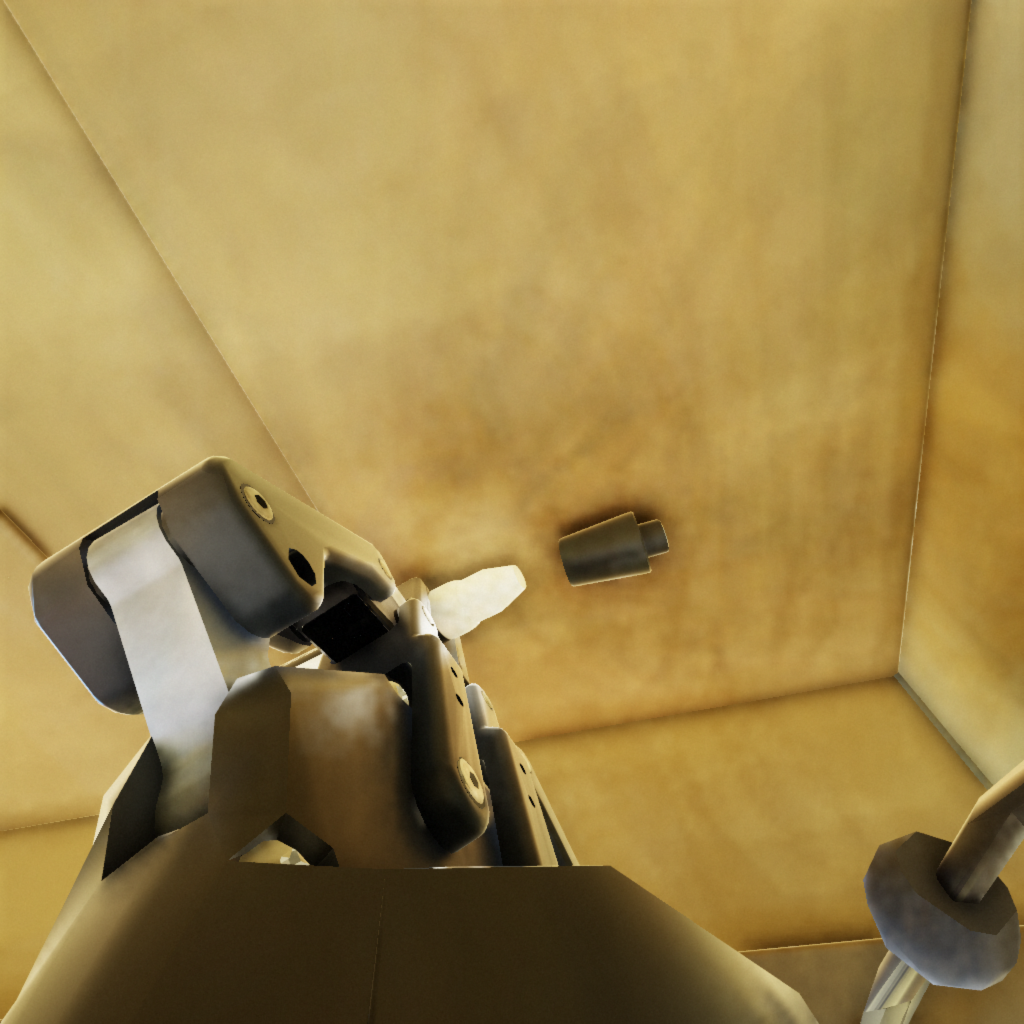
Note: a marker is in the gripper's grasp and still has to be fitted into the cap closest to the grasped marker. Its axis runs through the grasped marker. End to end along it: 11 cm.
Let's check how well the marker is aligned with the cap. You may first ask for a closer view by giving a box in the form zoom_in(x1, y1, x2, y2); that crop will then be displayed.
zoom_in(380, 450, 620, 690)
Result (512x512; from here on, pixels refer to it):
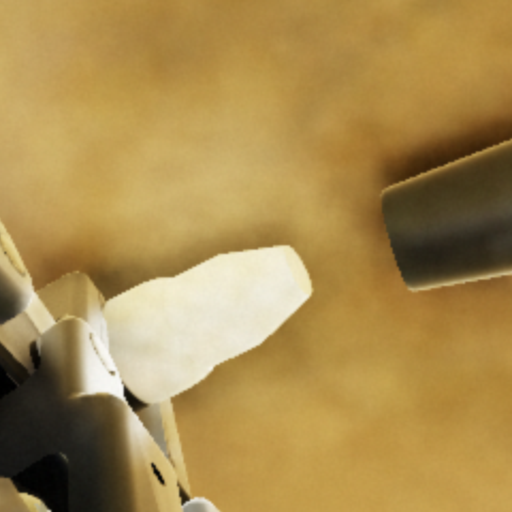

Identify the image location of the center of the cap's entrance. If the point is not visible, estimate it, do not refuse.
[398, 239]

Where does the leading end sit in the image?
[298, 270]

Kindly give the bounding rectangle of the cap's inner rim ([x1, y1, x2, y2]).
[382, 191, 413, 288]

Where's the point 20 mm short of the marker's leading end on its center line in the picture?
[182, 327]

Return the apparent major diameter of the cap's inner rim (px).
101

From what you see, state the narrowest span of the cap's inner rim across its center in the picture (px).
13

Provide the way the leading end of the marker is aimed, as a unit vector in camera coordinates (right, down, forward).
[0.86, -0.46, -0.22]

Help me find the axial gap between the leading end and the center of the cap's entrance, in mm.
15.0

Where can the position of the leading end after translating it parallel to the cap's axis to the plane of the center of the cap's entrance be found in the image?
[397, 242]

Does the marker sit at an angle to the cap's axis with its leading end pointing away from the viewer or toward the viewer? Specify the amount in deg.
2° toward

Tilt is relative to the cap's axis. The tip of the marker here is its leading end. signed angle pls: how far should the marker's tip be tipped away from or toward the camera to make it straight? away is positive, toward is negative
+2°

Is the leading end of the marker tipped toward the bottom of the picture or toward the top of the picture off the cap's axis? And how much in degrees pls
10° up

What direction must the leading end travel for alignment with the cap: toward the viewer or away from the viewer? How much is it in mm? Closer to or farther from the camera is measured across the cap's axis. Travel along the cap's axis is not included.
Hard to tell from this view: somewhere between 1.0 mm away and 12.0 mm away. I'd look again from closer, or from another side.
